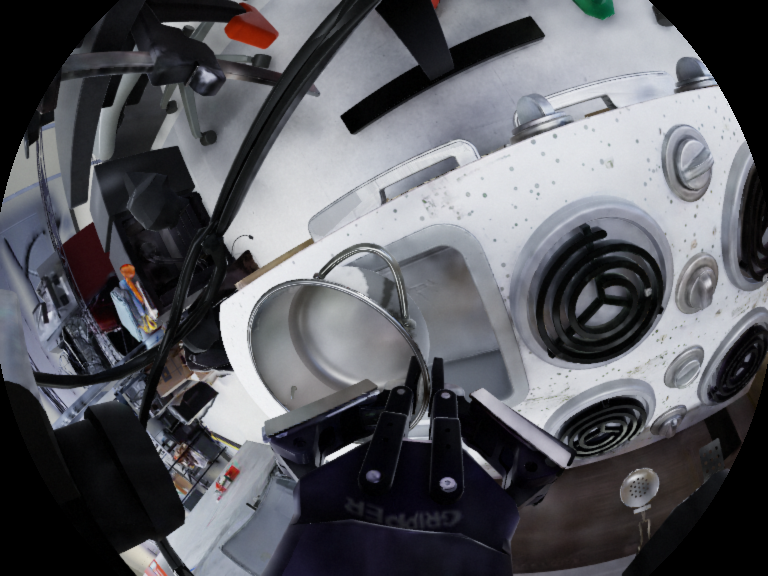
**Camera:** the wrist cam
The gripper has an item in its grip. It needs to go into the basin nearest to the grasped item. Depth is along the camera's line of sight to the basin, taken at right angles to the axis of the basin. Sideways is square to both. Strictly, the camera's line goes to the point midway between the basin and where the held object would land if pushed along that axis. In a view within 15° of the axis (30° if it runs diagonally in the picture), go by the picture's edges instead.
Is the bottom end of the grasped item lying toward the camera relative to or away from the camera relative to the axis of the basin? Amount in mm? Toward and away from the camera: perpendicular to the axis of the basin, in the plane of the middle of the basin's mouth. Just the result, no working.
toward, 34.4 mm
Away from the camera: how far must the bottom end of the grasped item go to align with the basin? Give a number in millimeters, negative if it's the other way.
34.4
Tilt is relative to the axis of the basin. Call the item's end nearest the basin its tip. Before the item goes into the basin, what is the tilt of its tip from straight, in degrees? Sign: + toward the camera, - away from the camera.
-9°
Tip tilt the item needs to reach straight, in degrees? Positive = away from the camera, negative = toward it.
-9°
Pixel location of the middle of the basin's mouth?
[374, 361]
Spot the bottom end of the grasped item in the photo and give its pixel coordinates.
[359, 333]
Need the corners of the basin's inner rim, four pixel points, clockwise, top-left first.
[259, 320], [455, 238], [517, 398], [335, 417]
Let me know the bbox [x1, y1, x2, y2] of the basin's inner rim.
[259, 238, 517, 417]
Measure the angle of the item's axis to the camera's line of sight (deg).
36°
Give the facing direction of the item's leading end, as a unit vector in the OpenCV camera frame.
[0.26, -0.33, 0.91]
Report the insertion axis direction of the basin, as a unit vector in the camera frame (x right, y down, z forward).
[0.32, -0.46, 0.83]
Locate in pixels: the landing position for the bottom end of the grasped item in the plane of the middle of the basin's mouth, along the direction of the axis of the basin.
[364, 325]
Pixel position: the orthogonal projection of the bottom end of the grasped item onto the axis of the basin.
[370, 370]
